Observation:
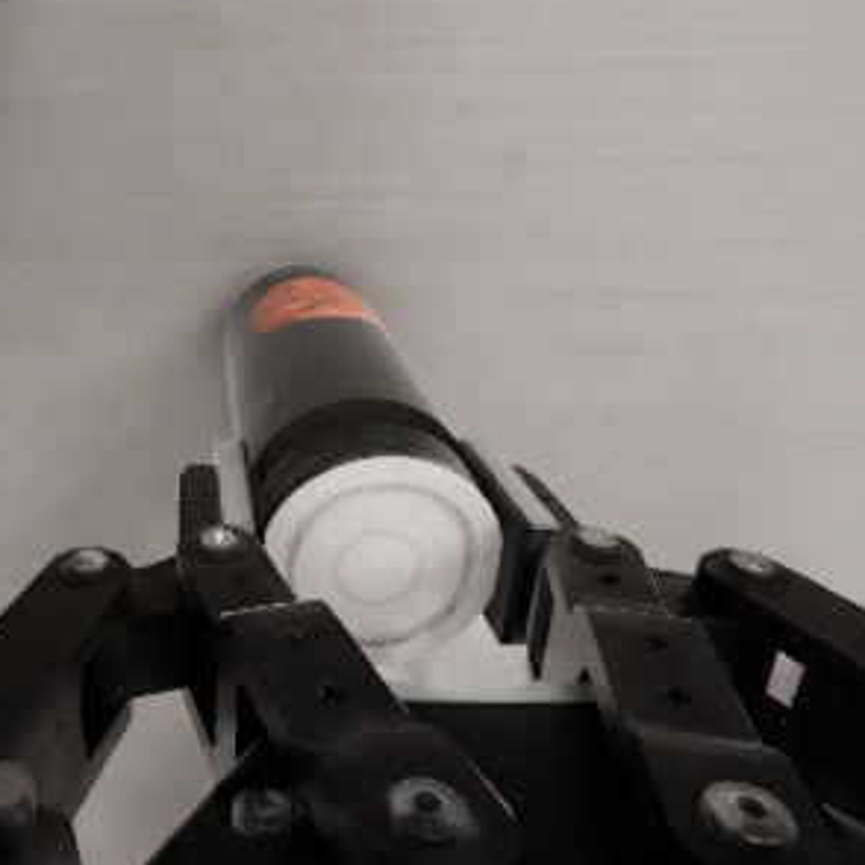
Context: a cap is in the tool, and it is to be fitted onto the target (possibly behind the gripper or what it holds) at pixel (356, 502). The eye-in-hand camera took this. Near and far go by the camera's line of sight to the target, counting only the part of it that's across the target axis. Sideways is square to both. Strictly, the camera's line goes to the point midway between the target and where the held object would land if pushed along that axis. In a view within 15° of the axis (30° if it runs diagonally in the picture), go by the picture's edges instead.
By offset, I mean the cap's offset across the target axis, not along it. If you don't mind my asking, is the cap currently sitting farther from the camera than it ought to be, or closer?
farther
